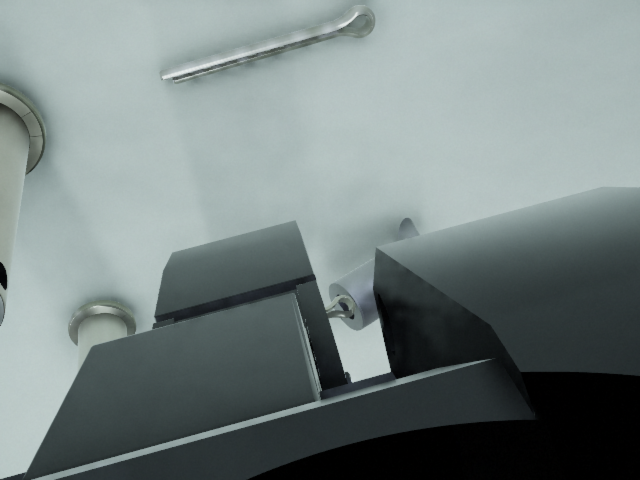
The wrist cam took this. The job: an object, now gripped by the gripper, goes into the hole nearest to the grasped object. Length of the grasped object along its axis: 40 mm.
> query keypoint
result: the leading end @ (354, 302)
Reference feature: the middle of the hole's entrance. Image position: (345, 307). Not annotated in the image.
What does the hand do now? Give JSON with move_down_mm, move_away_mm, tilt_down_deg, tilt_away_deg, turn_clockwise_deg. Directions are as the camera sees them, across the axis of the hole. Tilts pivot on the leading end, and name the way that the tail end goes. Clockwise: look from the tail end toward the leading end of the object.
{"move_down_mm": -0.3, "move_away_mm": 6.6, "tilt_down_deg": 10, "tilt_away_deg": 0, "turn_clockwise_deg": 0}
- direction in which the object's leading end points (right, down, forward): [0.87, -0.28, 0.39]
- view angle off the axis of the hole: 66.4°
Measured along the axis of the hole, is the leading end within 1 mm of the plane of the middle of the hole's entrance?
yes
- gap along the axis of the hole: 0 mm
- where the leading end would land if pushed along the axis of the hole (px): (354, 302)
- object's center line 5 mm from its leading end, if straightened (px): (339, 311)
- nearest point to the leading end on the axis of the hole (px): (345, 307)
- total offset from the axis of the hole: 7 mm
